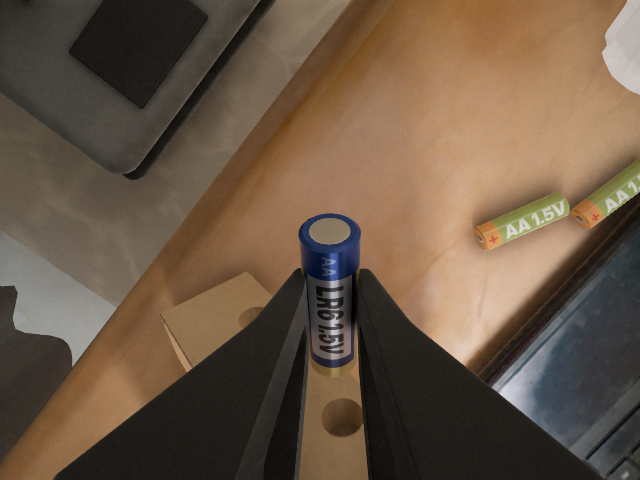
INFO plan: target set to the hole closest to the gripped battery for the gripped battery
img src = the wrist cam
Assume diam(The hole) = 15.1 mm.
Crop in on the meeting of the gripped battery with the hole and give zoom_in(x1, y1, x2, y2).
zoom_in(150, 170, 460, 480)
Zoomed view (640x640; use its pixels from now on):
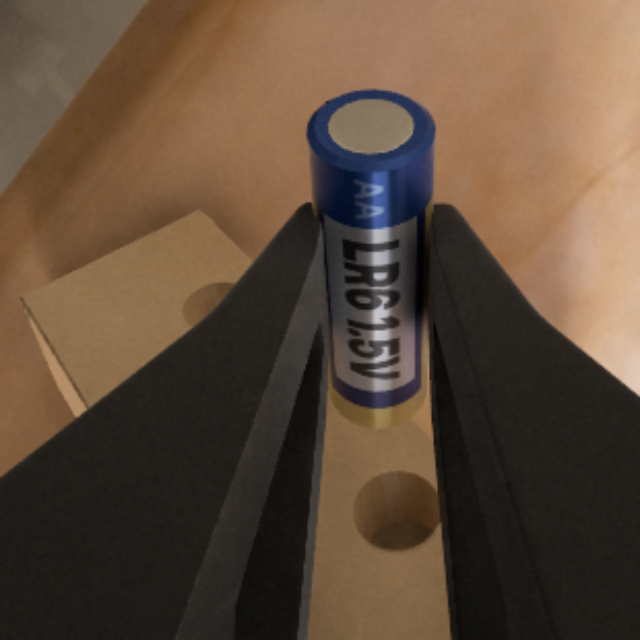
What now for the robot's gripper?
Swing the gripped battery's rear end 4° left and 7° to the far side, pivoting on its leading end. Shift the gripped battery 2.9 mm to the far side. Then slide it straight in.
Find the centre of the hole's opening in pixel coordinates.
(396, 509)
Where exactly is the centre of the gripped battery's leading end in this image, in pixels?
(378, 389)
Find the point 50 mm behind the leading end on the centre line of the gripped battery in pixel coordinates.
(370, 127)
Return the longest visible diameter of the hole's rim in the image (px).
89 px
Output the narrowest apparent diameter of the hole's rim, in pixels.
79 px
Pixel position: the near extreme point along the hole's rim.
(402, 550)
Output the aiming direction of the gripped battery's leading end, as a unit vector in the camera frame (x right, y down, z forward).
[0.04, 0.76, 0.65]
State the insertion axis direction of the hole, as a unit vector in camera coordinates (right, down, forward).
[0.12, 0.82, 0.56]
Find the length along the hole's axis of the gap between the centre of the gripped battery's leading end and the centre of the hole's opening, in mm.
33.5 mm
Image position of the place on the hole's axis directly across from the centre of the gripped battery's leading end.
(376, 374)
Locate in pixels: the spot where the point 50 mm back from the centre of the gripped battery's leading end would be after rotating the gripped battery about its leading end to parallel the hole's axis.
(334, 100)
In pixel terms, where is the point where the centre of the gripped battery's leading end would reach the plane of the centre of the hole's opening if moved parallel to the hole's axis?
(398, 524)
